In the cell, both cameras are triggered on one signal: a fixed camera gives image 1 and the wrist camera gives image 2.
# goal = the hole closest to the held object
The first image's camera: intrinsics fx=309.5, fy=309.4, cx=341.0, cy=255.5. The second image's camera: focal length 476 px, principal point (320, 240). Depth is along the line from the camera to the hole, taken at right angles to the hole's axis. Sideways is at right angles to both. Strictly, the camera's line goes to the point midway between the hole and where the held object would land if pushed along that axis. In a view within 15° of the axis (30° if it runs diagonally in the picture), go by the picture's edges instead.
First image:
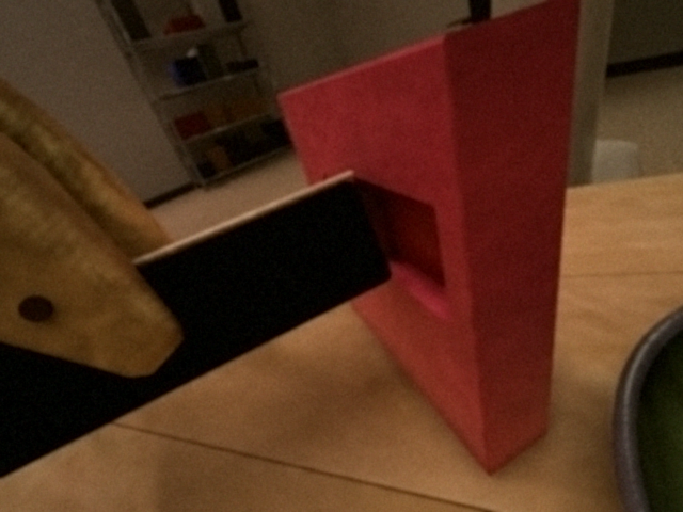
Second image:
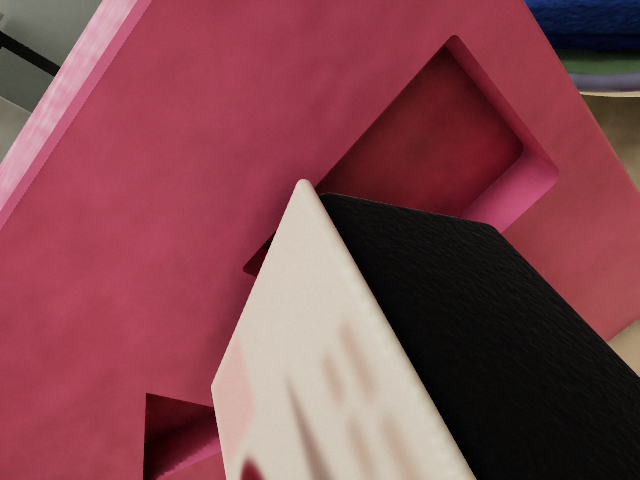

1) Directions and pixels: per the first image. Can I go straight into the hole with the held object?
Not yet. Roll the held object 21° clockwise, as seen from its rear end. Move the held object 12.9 mm toward the bottom of the picture and 14.3 mm toward the viewer. Then push it straight in.
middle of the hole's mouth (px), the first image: (397, 244)
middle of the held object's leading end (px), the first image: (355, 227)
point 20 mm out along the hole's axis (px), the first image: (349, 267)
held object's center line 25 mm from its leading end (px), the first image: (299, 252)
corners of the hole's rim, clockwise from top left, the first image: (352, 176), (434, 205), (452, 326), (377, 265)
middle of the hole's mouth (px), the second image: (413, 219)
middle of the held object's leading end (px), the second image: (346, 303)
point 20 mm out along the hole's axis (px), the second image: (470, 290)
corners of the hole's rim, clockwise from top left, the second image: (454, 31), (565, 174), (387, 336), (240, 270)
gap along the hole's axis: 7.4 mm
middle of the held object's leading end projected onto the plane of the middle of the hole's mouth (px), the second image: (332, 277)
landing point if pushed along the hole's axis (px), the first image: (371, 219)
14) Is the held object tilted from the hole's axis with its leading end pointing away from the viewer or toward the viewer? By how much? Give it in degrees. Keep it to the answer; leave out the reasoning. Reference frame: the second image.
1° toward
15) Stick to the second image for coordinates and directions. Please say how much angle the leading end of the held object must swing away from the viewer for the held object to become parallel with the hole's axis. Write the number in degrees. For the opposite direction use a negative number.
+1
